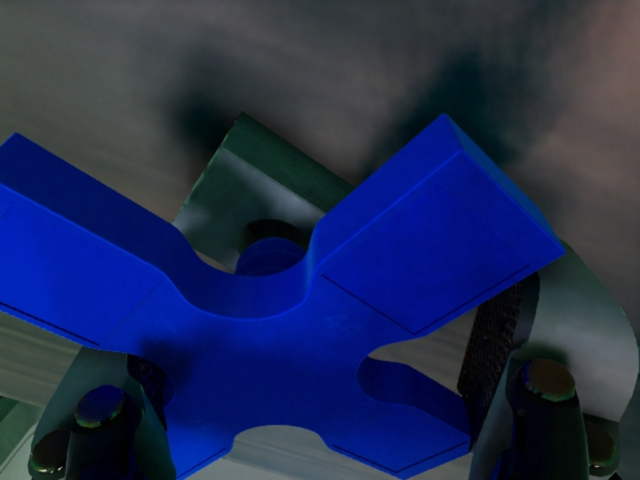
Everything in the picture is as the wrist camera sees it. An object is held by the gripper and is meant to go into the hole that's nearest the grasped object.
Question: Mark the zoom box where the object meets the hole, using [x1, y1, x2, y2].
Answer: [180, 130, 460, 410]
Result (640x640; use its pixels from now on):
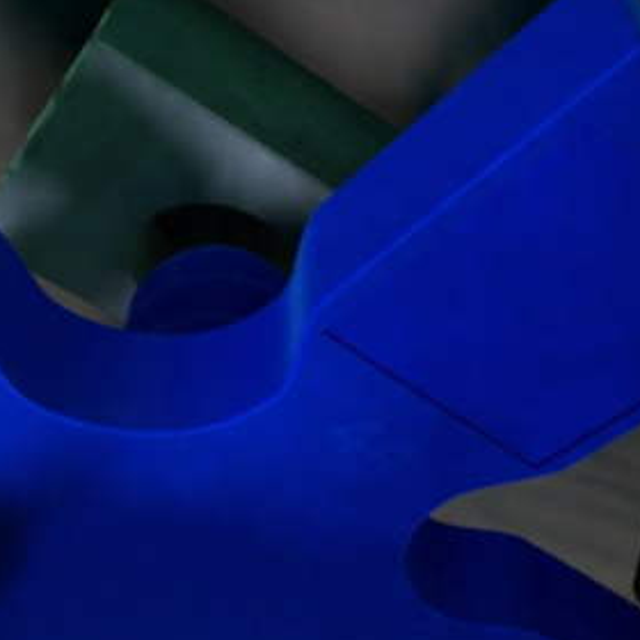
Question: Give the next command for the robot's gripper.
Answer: Swing the object's tail end 7 degrees left, pivoting on its leading end. Move the object 1.5 mm left and 1.1 mm away from the camera. Then guide it straight in.
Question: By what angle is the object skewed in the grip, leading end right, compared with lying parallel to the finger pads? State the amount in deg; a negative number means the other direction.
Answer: 0
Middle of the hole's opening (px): (215, 272)
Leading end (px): (221, 291)
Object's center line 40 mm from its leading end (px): (195, 569)
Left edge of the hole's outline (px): (129, 248)
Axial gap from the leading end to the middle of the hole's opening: 4.4 mm
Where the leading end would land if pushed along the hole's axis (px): (227, 269)
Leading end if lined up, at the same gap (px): (208, 294)
